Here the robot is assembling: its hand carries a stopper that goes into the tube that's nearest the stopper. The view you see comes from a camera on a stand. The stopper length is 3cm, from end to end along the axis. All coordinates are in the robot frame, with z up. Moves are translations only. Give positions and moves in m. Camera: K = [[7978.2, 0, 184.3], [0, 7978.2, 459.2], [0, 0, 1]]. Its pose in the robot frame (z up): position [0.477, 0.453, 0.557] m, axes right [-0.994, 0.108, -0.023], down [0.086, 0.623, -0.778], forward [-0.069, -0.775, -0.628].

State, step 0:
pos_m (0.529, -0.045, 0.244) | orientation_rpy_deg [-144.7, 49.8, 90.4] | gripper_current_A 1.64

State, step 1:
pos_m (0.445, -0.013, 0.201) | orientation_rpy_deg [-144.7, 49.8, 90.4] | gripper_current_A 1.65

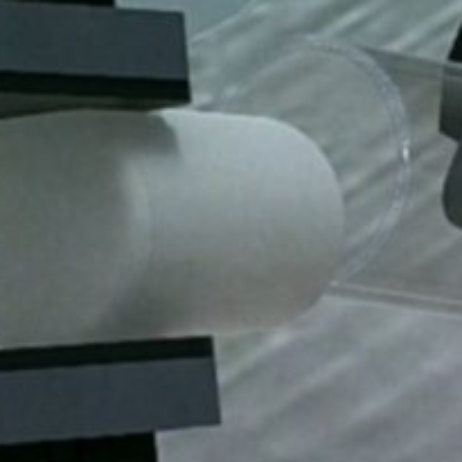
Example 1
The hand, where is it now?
(0.445, -0.013, 0.201)
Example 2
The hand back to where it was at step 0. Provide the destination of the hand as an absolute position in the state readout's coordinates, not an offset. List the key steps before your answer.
Now at (0.445, -0.013, 0.201)
Move by (0.084, -0.032, 0.043)
x: 0.445 + 0.084 = 0.529
y: -0.013 - 0.032 = -0.045
z: 0.201 + 0.043 = 0.244
Answer: (0.529, -0.045, 0.244)
